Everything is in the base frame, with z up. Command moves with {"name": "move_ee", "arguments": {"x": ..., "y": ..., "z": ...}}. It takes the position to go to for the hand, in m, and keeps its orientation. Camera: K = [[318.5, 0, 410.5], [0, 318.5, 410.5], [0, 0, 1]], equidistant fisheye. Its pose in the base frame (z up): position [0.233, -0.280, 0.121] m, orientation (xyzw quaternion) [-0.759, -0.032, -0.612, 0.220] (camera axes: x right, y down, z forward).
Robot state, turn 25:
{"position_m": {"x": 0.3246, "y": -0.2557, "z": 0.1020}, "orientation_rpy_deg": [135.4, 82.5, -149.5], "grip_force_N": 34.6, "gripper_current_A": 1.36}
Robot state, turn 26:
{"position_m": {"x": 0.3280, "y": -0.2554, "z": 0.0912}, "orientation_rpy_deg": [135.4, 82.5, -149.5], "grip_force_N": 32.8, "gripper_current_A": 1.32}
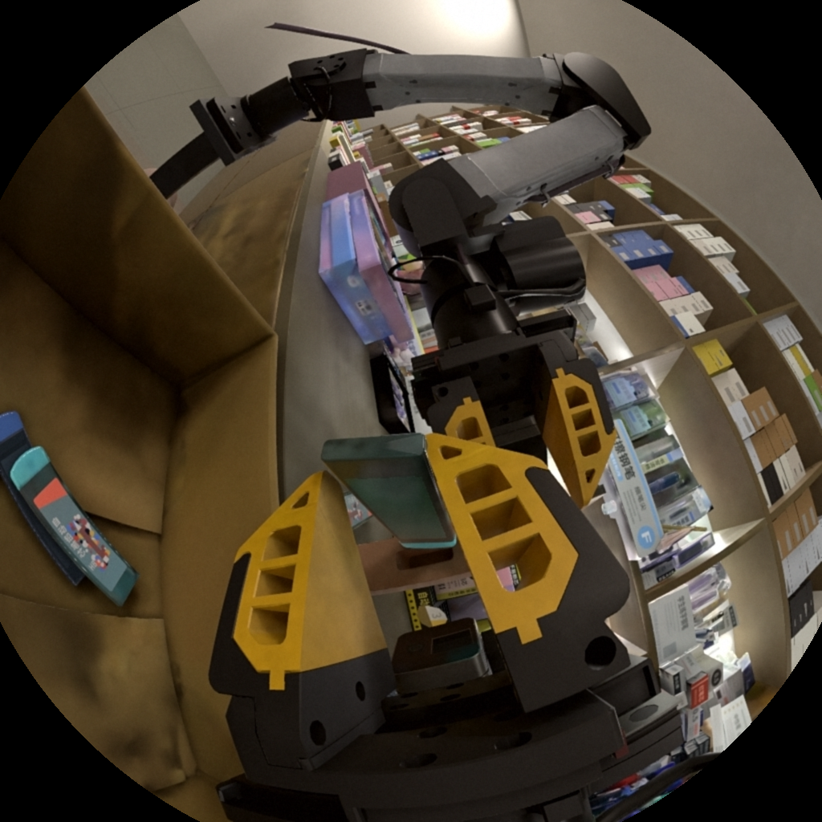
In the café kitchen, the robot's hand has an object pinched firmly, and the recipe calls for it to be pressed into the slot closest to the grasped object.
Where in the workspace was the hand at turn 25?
{"x": 0.3246, "y": -0.2557, "z": 0.1020}
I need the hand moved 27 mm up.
{"name": "move_ee", "arguments": {"x": 0.3280, "y": -0.2554, "z": 0.1182}}
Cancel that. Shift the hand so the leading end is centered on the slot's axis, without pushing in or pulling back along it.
{"name": "move_ee", "arguments": {"x": 0.3263, "y": -0.2623, "z": 0.0853}}
